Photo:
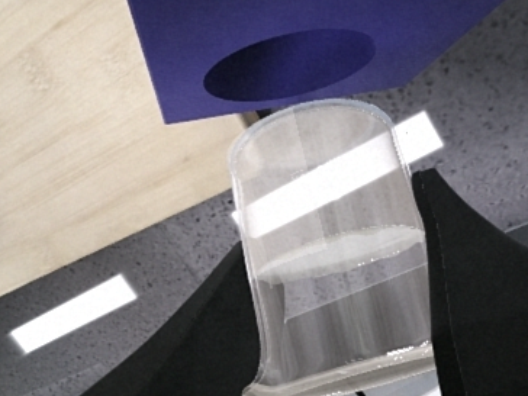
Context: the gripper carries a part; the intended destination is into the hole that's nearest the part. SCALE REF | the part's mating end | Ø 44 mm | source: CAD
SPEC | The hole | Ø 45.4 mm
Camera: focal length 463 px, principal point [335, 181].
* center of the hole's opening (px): [292, 70]
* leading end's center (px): [309, 135]
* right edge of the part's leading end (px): [382, 117]
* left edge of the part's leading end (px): [235, 154]
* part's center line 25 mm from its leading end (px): [332, 225]
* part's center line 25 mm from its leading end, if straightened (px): [332, 228]
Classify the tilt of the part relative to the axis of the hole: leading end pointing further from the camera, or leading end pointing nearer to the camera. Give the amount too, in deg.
14° further
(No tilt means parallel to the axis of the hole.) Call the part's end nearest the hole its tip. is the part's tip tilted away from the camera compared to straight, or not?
yes
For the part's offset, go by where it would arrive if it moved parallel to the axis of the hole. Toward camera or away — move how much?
3.5 mm toward the camera.
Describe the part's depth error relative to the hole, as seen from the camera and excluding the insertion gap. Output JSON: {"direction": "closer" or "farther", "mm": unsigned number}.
{"direction": "farther", "mm": 3.5}
